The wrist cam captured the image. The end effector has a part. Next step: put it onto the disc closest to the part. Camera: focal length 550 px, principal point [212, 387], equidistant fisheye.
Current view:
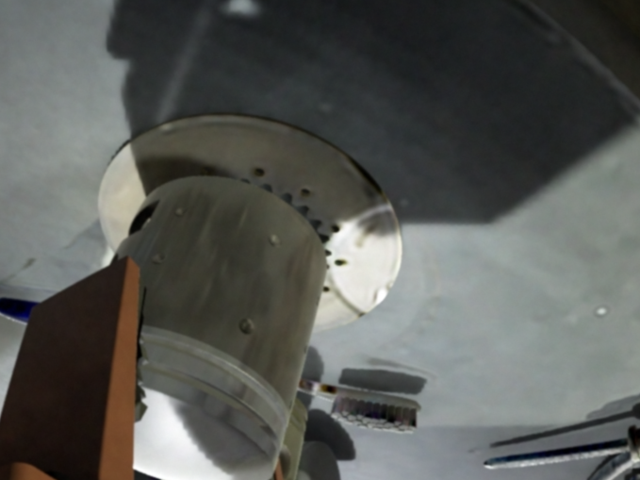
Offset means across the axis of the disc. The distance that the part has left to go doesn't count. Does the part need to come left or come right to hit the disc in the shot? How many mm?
Right, 3.8 mm

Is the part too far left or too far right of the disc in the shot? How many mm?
Left, 3.8 mm

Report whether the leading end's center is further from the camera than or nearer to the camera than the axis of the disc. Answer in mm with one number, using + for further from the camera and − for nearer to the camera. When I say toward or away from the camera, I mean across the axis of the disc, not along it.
-9.0

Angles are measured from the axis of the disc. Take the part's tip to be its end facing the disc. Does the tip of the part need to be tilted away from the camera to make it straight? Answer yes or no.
yes

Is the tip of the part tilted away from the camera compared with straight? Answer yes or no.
no

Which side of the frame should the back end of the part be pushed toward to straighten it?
Right

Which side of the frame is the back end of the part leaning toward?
Left

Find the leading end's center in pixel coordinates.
[229, 252]

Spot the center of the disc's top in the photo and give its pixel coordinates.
[244, 245]

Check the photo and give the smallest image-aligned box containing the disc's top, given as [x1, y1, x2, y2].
[98, 114, 401, 335]

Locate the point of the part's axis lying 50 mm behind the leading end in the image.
[170, 403]

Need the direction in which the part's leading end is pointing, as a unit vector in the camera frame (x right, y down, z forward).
[0.30, -0.85, 0.42]

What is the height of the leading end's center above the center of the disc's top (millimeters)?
12.2 mm

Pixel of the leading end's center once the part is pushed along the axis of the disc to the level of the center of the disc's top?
[238, 222]
